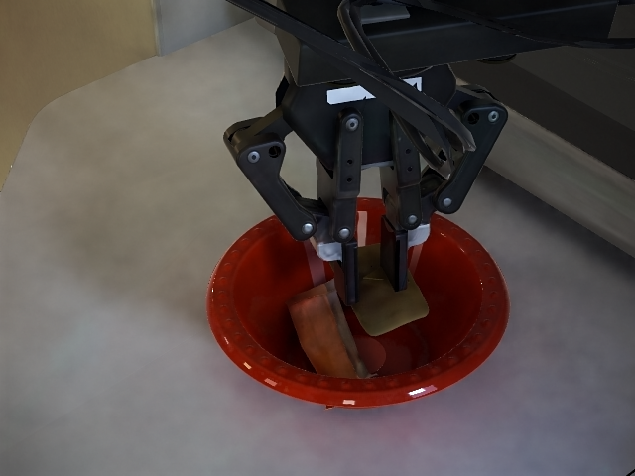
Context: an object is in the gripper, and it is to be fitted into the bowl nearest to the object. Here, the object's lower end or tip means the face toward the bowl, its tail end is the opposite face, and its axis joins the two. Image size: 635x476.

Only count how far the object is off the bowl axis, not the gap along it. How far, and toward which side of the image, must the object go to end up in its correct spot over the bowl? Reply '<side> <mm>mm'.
left 10mm
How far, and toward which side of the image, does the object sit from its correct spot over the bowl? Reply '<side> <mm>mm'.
right 10mm
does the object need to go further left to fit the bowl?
yes
